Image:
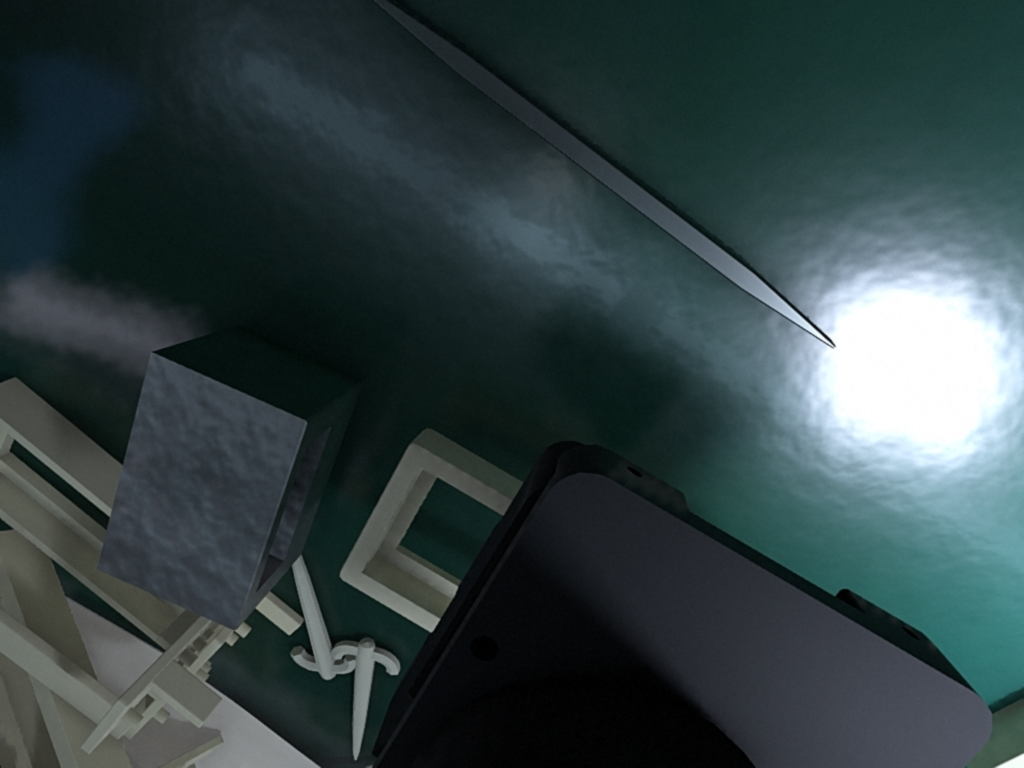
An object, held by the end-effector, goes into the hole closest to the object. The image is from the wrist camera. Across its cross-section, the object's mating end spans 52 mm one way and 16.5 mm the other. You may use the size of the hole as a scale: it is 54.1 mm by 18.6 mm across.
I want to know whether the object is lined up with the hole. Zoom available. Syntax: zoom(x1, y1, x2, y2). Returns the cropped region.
zoom(180, 280, 610, 710)
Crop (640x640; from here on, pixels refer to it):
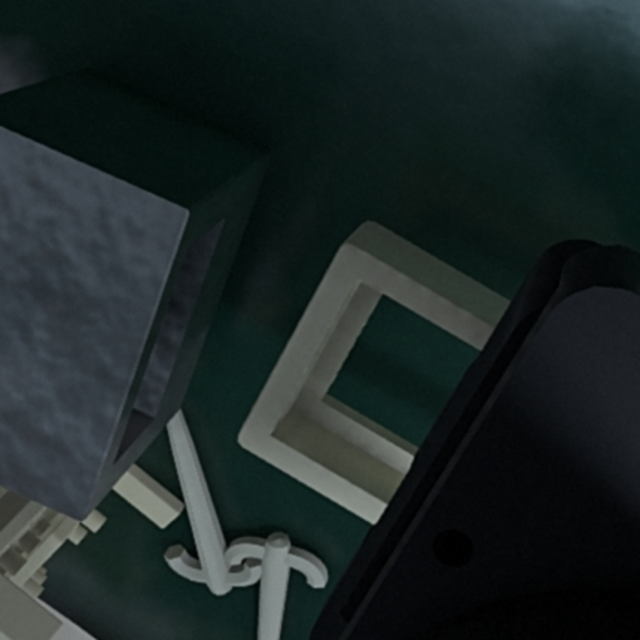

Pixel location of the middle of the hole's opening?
[169, 340]

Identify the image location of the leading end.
[300, 328]

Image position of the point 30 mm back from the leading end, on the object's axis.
[423, 400]

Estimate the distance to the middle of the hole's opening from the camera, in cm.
21.2 cm

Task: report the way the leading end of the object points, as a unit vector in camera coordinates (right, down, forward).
[-0.86, -0.50, 0.02]

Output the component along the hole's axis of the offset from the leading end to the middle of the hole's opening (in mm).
24.5 mm

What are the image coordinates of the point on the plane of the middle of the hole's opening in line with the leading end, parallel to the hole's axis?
[194, 281]

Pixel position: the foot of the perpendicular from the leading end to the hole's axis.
[275, 387]

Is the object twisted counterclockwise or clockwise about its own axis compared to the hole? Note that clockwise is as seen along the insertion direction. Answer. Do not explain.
clockwise

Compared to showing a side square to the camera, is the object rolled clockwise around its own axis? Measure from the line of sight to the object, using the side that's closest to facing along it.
no

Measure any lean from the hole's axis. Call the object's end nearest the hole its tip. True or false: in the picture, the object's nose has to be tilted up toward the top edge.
False

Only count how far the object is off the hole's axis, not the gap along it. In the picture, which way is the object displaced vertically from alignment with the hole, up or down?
Up

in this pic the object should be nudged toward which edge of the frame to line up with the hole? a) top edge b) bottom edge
b

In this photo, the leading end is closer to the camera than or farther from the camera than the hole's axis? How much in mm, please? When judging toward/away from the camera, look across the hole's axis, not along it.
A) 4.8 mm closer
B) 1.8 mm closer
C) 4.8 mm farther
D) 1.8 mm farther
A
